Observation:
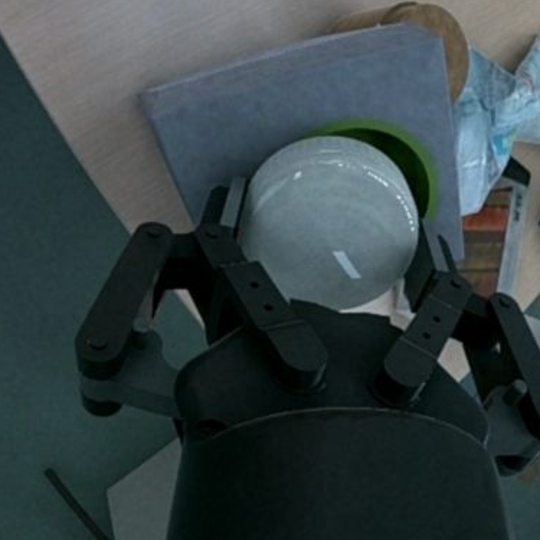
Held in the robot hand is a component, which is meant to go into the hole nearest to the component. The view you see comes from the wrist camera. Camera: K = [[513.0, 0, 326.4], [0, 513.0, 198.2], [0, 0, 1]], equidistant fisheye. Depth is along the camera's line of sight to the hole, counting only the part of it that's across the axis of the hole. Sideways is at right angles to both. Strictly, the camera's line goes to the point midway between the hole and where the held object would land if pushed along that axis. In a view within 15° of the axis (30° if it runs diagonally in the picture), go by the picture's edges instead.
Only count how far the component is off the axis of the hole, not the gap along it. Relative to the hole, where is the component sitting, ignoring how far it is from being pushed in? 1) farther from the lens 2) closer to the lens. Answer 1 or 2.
2

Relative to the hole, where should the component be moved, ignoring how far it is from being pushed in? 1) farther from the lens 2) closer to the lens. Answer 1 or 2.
1

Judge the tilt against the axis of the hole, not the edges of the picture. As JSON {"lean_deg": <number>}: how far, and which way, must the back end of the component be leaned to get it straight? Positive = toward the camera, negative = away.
{"lean_deg": -6}

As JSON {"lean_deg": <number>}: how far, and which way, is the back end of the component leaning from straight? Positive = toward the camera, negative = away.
{"lean_deg": 6}

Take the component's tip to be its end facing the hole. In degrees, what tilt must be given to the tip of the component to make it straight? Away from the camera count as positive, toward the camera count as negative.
-6°

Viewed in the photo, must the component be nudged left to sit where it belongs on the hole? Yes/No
No

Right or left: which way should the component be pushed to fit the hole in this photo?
It should be pushed to the right.

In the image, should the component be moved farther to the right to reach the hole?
Yes

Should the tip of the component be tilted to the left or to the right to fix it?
The tip should be tilted to the left.

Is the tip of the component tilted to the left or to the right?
The tip is tilted to the right.
